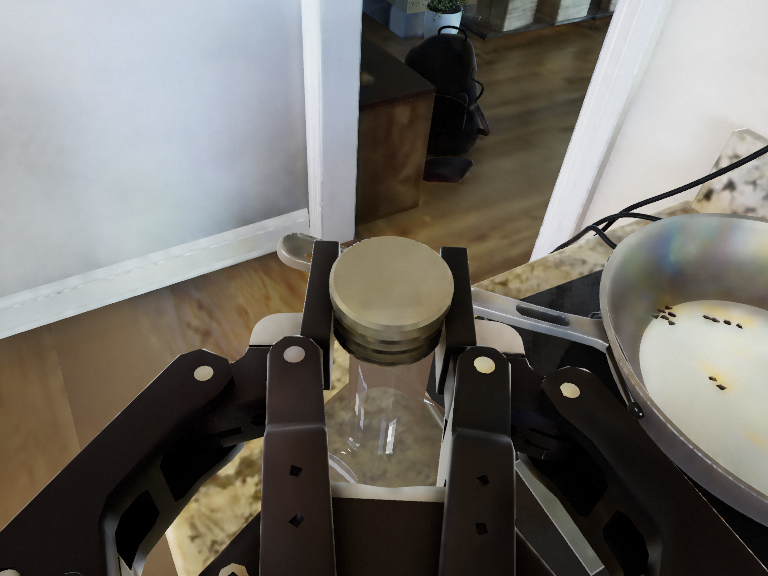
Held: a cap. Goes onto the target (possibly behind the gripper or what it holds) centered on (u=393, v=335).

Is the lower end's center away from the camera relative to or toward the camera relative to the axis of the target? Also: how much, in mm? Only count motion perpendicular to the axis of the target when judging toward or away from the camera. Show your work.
Lower end at x=388, y=318, target at x=393, y=335
Gap along the axis ≈ 11.4 mm
Pushed straight on, it lands at x=385, y=345
Its miss has a component of 10.3 px toward the camera
Scale that way ≈ 2.71 px/mm
Offset = 10.3 / 2.71 = 3.8 mm
Answer: Toward, 3.8 mm
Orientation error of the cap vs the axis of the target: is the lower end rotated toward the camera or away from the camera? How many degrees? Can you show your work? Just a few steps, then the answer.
If it were straight, the cap would be seen about 42° from end-on
It's seen about 37° from end-on
Its tail end leans 42 - 37 = 5° toward the camera, so its lower end points away from the camera
Answer: Away, 5°
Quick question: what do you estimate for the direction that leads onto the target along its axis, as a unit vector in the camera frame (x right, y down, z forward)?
[-0.07, 0.70, 0.71]
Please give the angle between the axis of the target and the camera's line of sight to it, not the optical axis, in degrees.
40°
